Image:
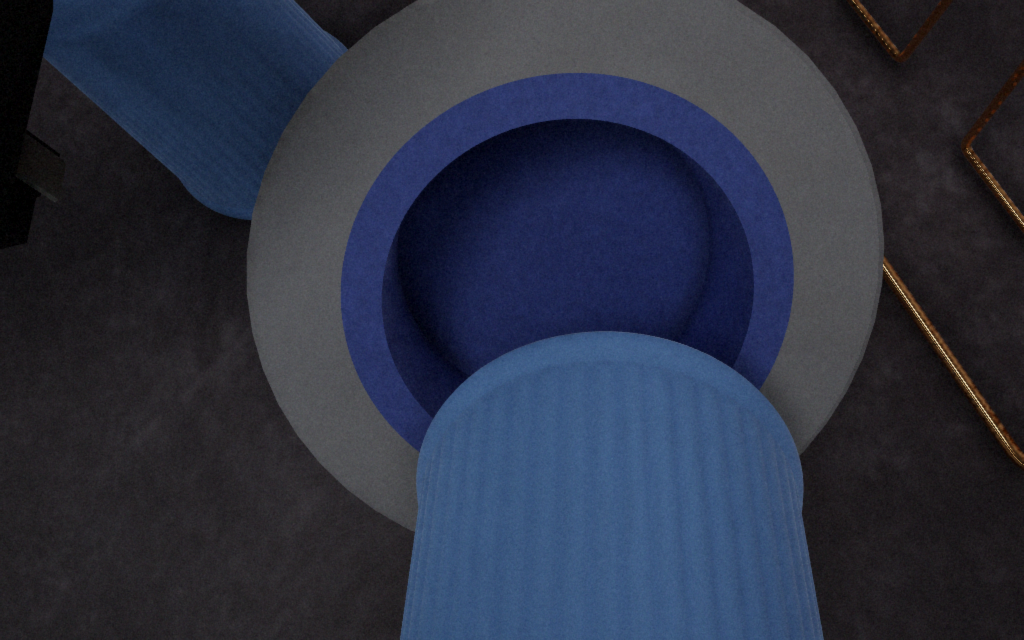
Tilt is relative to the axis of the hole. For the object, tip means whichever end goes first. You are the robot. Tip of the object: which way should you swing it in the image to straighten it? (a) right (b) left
b

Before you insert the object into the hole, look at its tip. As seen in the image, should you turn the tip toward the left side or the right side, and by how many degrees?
The left side, 9 degrees

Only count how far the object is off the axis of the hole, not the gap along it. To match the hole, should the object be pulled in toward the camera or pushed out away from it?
Pulled in

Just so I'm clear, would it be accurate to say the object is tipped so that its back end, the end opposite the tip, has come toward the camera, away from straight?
No
